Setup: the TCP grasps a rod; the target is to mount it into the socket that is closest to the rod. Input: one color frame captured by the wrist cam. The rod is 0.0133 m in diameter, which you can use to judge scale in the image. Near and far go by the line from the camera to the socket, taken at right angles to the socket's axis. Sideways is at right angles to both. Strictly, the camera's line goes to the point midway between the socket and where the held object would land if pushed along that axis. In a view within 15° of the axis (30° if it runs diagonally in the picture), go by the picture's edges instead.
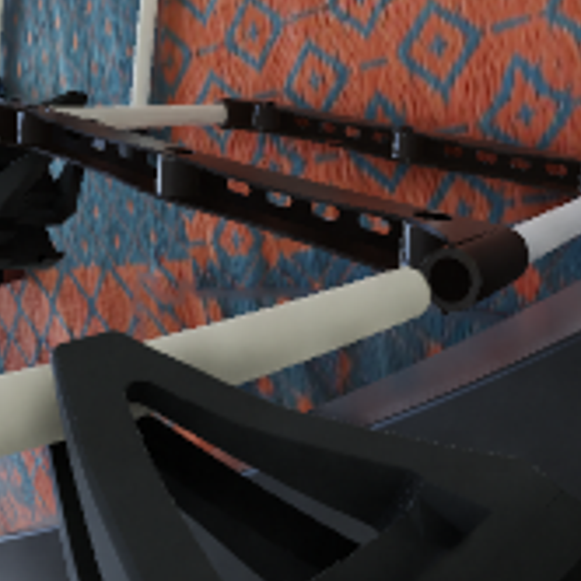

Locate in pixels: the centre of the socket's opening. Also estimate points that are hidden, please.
(450, 280)
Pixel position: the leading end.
(408, 292)
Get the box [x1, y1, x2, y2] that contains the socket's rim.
[429, 256, 470, 302]
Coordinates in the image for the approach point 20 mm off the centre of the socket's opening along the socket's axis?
(412, 296)
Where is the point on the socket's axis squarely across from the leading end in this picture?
(408, 298)
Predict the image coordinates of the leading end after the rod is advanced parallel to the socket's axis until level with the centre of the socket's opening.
(450, 273)
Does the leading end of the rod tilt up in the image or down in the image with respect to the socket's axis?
Down
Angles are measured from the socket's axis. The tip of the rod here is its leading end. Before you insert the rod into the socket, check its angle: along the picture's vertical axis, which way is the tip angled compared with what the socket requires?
Down
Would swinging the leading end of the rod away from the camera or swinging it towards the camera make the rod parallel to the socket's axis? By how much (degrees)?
Away, 5°
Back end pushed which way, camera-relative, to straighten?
Toward the camera.
